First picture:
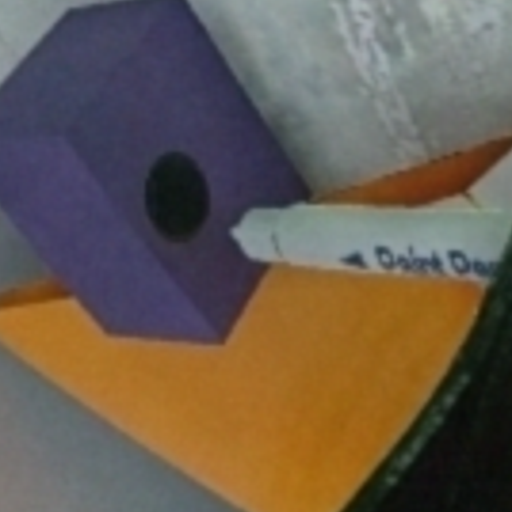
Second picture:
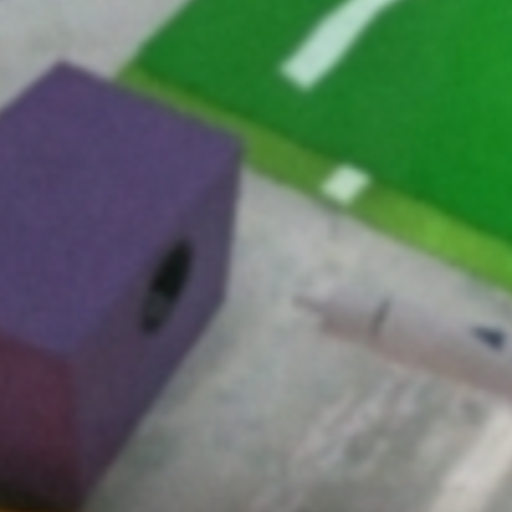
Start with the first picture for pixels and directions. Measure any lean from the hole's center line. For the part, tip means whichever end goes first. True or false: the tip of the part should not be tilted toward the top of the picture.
True
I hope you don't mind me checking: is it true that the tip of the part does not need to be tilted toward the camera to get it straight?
No
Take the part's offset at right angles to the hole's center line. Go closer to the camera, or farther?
Farther.
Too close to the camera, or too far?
Too close.
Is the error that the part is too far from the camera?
No
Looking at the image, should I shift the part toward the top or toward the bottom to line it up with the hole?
Shift it toward the top of the image.
